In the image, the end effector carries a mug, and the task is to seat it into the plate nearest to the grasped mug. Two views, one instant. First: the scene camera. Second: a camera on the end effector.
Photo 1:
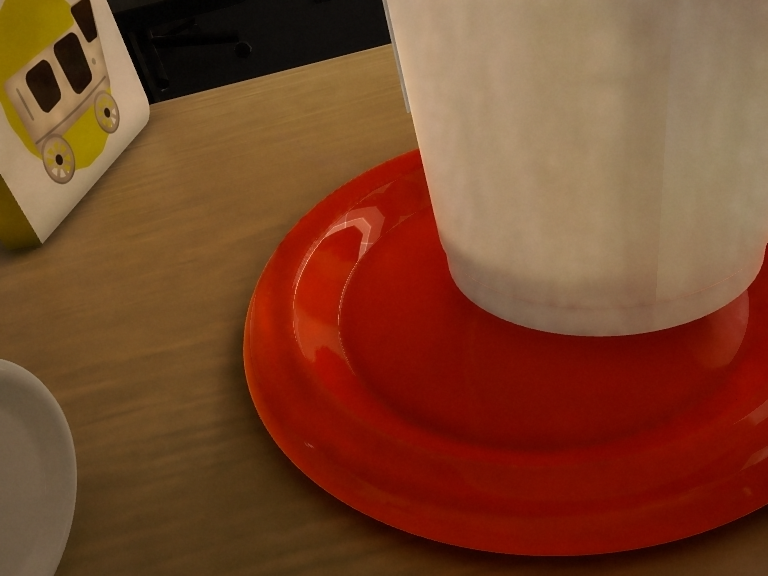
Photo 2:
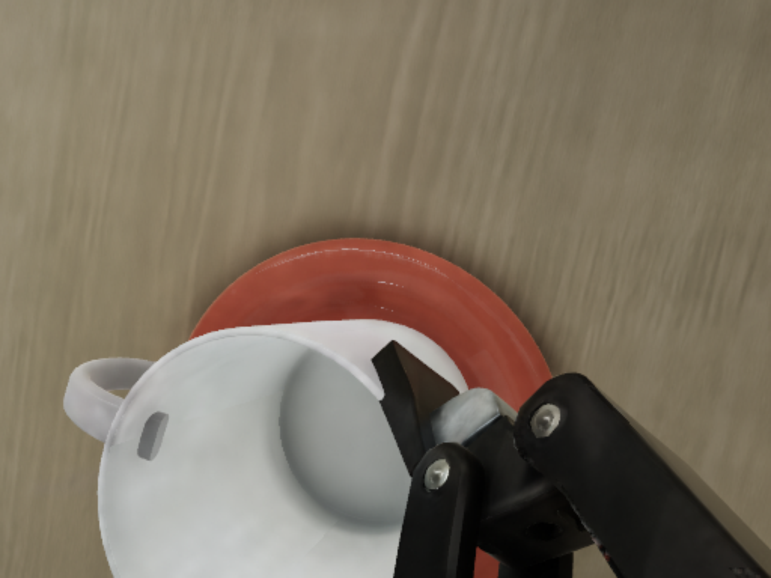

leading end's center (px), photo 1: (596, 243)
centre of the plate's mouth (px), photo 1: (530, 259)
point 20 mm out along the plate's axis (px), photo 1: (524, 184)
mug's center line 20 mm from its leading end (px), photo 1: (595, 159)
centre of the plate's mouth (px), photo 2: (350, 448)
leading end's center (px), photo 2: (375, 421)
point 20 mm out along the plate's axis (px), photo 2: (334, 468)
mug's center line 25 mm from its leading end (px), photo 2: (350, 440)
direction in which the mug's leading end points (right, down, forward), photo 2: [0.27, -0.03, 0.96]
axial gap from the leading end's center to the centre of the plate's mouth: 5.3 mm
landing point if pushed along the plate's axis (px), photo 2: (379, 417)
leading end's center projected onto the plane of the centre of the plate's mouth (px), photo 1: (596, 263)
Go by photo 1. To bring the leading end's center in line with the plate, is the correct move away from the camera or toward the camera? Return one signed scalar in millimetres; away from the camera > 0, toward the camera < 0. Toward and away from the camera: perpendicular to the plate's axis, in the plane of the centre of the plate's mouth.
2.4
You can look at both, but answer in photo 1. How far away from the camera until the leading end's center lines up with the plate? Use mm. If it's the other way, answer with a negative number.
2.4
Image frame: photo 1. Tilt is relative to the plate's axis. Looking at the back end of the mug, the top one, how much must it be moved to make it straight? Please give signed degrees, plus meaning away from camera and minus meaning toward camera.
-4°
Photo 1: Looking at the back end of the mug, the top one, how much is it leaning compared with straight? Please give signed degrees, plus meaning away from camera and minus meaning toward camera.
+4°
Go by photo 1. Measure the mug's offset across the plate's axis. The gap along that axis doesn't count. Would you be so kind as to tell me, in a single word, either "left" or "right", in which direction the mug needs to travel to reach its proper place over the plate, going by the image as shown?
left
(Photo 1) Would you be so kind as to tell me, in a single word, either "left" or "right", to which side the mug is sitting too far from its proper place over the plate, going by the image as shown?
right
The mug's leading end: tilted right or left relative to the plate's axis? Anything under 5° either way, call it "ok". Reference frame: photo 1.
ok
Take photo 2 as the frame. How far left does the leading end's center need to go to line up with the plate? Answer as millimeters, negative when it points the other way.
9.6
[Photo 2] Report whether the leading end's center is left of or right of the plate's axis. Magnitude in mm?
9.6 mm right
